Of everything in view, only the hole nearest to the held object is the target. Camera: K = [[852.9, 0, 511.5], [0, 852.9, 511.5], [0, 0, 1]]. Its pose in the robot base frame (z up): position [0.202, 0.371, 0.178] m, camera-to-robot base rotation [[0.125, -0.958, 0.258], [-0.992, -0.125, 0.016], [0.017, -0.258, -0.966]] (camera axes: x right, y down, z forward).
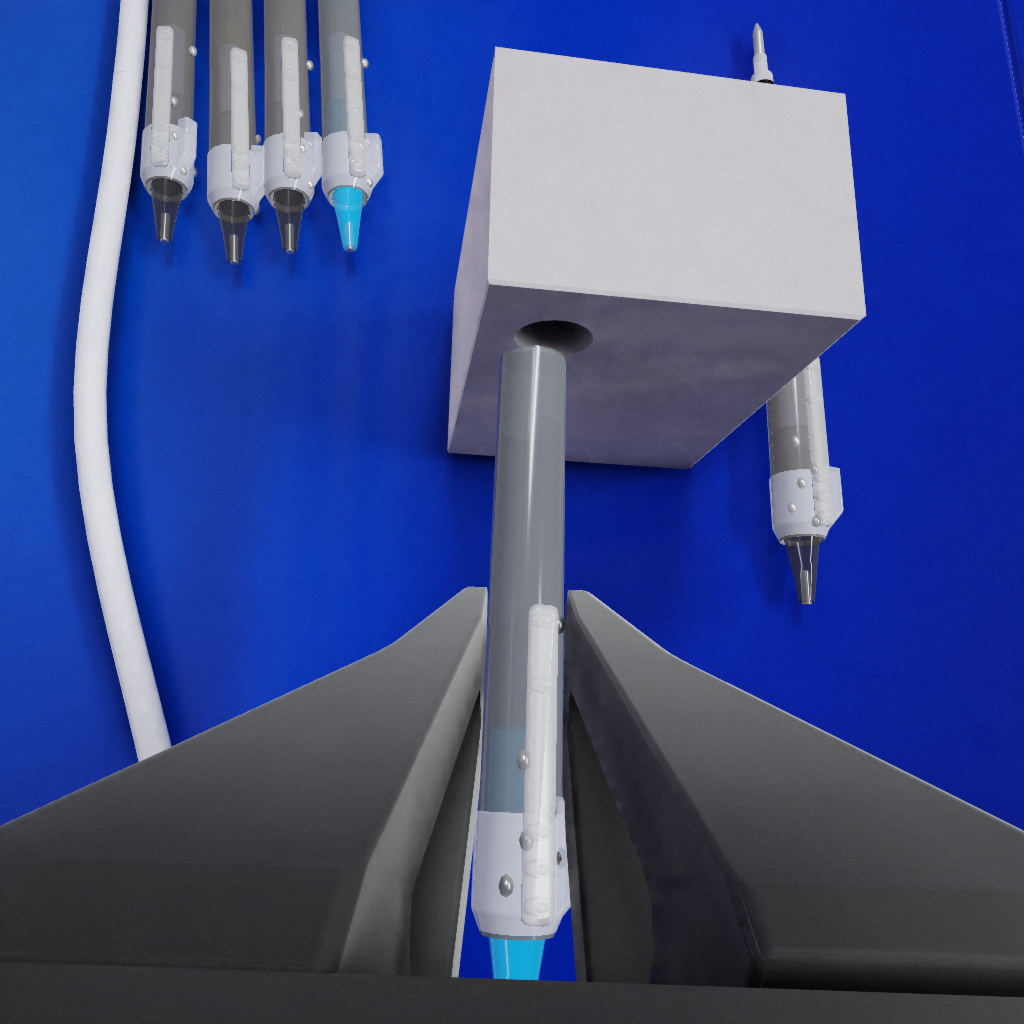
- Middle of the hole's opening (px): [553, 338]
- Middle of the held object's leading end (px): [532, 361]
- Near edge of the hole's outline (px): [554, 320]
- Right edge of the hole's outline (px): [593, 339]
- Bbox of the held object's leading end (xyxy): [499, 344, 565, 376]
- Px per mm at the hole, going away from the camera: 3.0
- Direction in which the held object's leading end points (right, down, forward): [0.03, -0.95, 0.31]
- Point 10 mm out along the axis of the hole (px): [552, 401]

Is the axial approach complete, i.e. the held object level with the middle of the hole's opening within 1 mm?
No
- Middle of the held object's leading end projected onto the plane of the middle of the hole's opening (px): [533, 340]

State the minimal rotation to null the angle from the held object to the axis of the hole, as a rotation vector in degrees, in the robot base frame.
[0, -3, 1]

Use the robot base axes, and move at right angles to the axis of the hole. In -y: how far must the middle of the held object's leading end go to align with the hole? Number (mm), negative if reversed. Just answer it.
3.0

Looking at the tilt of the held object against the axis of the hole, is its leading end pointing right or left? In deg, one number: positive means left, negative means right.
-0.4

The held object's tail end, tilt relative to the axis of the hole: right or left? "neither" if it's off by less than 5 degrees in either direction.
neither

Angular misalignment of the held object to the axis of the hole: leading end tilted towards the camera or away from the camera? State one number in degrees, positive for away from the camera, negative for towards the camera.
3.3
